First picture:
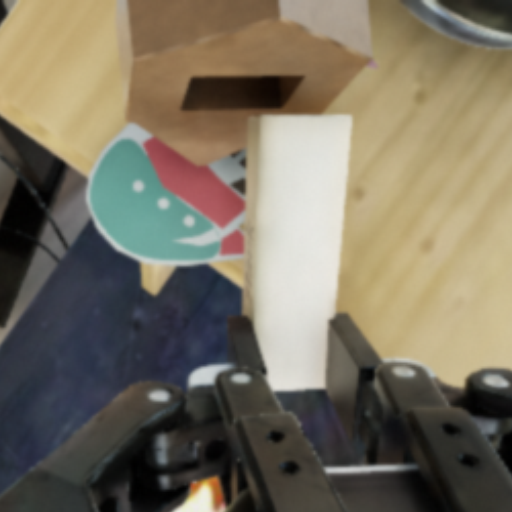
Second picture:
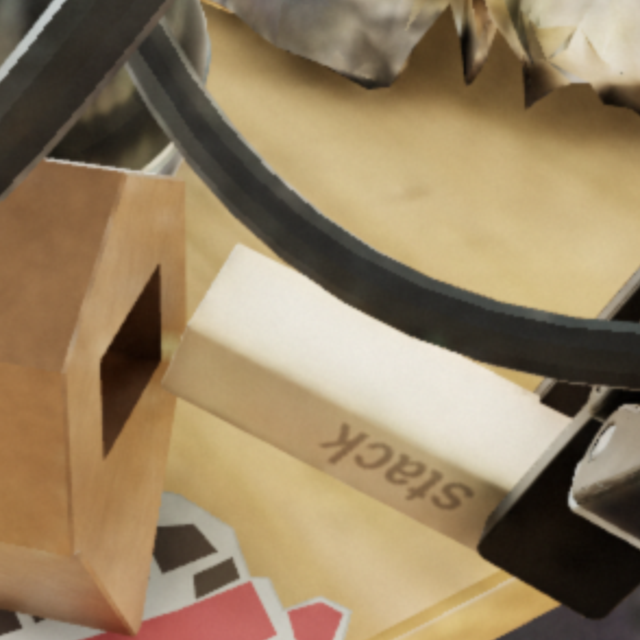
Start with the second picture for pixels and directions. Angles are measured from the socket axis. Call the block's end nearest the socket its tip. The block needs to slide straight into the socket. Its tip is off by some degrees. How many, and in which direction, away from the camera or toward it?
11 degrees, toward the camera.
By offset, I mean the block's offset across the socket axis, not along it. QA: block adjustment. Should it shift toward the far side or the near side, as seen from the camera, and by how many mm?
Near side, 12.2 mm
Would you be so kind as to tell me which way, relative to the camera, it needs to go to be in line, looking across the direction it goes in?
Toward the camera
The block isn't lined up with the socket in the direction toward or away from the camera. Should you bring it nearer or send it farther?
Nearer
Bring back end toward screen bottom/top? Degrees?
Toward screen top, 18°
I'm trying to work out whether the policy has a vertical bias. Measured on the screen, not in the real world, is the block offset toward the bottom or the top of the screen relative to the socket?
Top
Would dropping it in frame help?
Yes
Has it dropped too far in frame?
No
